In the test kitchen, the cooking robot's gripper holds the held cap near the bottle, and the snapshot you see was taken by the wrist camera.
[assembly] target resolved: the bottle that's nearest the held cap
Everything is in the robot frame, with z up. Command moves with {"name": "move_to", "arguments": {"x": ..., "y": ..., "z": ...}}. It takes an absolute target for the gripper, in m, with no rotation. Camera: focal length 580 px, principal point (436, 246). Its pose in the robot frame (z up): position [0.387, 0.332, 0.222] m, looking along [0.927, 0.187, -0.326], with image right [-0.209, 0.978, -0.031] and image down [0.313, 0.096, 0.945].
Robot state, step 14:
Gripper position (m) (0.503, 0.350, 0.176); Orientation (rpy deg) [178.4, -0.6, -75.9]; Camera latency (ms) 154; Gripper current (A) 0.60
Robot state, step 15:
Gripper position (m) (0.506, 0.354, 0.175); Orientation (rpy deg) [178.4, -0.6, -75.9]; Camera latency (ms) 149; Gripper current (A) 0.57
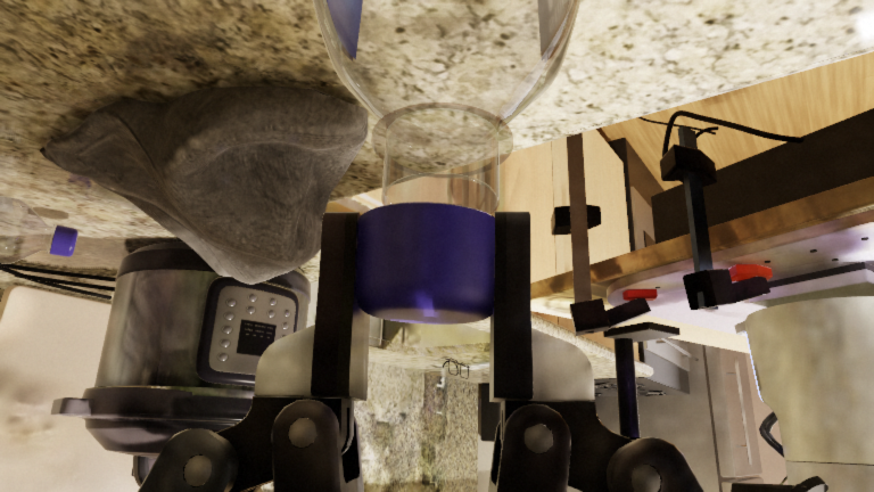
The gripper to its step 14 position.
{"name": "move_to", "arguments": {"x": 0.503, "y": 0.350, "z": 0.176}}
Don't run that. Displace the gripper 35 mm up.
{"name": "move_to", "arguments": {"x": 0.506, "y": 0.354, "z": 0.210}}
